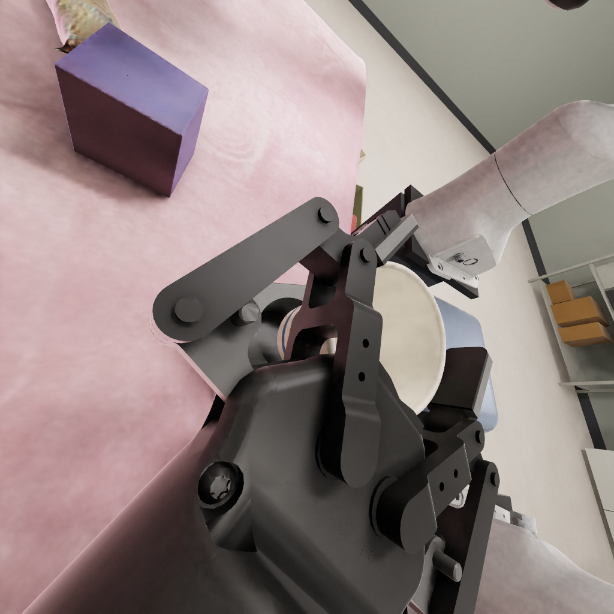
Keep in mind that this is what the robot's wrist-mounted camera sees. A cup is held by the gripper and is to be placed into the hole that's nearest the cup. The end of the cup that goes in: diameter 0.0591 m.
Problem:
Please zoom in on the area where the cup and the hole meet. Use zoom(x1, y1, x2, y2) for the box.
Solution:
zoom(220, 260, 460, 500)
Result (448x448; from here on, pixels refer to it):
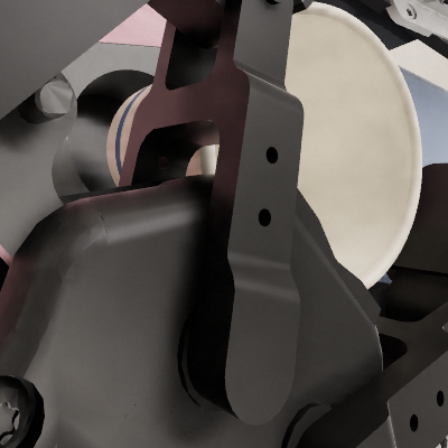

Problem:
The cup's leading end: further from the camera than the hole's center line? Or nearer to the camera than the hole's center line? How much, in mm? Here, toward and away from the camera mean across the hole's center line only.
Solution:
Further, 3.2 mm

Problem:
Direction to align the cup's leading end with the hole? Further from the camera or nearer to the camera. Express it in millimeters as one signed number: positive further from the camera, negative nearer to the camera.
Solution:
-3.2

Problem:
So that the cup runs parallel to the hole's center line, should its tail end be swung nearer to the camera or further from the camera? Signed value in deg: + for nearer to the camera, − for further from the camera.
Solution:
-7

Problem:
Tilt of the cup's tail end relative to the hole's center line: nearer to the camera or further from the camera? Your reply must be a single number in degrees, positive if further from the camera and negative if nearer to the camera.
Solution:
-7

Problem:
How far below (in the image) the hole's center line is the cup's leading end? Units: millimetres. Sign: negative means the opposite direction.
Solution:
7.7
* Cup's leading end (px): (166, 148)
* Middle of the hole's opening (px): (138, 139)
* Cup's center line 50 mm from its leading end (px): (244, 147)
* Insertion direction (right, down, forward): [-0.52, 0.30, 0.80]
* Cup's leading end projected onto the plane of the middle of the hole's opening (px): (151, 153)
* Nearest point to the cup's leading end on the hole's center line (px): (152, 132)
